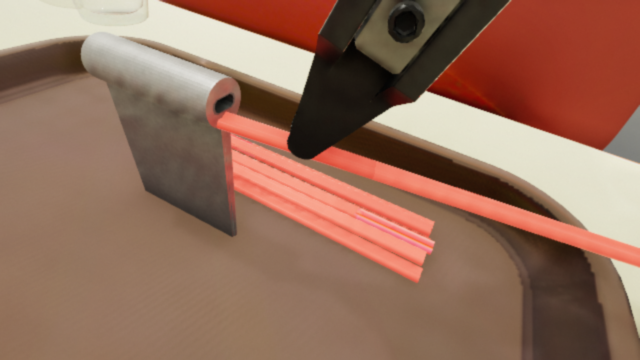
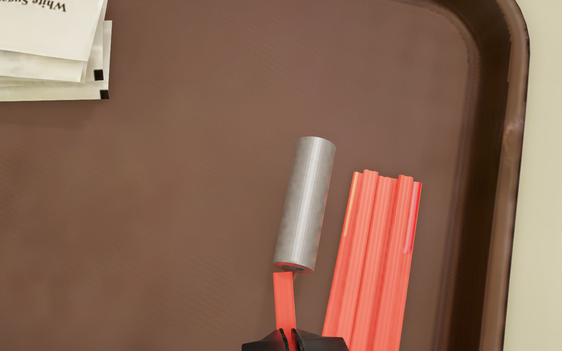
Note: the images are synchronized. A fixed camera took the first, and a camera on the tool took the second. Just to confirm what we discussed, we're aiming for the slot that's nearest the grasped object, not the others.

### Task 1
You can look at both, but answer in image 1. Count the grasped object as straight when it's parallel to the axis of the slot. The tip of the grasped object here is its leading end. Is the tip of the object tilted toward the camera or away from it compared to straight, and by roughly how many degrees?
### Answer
Toward the camera, 16°
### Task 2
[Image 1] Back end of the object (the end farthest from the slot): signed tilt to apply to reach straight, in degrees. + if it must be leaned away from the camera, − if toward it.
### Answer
-16°
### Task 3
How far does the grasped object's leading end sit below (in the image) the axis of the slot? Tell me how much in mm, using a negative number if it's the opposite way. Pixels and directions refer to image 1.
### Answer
4
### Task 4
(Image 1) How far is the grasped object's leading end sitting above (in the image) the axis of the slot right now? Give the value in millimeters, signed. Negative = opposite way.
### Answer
-4
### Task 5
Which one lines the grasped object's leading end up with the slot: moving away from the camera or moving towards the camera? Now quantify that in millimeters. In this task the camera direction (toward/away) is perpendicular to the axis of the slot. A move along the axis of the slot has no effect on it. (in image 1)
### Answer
away, 1 mm
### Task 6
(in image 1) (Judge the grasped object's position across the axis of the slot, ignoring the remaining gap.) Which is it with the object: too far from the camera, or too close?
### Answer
Too close to the camera, 1 mm.
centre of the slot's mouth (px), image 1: x=224, y=103
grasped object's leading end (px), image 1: x=222, y=119
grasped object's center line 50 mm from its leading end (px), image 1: x=398, y=178
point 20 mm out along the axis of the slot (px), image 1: x=287, y=128
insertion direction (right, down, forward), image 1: [-0.88, -0.38, 0.27]
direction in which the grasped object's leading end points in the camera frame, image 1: [-0.95, -0.31, 0.00]
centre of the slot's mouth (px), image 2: x=292, y=267
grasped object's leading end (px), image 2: x=282, y=272
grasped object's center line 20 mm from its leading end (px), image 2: x=286, y=331
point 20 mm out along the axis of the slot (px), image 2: x=281, y=326
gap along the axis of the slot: 2 mm
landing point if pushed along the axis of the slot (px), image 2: x=283, y=267
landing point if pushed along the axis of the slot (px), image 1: x=217, y=117
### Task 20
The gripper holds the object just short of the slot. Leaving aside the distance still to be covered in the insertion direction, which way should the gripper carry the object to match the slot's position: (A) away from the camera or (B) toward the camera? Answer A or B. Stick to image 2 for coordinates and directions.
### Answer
B
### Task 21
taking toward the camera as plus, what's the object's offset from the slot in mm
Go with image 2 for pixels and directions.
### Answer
-3 mm
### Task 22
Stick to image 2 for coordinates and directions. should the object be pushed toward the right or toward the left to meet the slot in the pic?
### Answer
toward the right
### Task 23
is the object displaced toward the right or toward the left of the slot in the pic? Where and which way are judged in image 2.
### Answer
toward the left
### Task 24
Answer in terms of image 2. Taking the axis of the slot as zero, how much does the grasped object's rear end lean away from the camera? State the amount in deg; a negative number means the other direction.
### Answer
8
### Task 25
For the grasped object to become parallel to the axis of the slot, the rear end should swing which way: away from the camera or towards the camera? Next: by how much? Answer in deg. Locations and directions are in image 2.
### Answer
towards, 8°
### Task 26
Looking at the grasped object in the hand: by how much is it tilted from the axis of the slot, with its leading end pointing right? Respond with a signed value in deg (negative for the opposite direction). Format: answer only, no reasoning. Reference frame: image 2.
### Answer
-15
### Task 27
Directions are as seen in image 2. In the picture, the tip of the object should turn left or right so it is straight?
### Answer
right
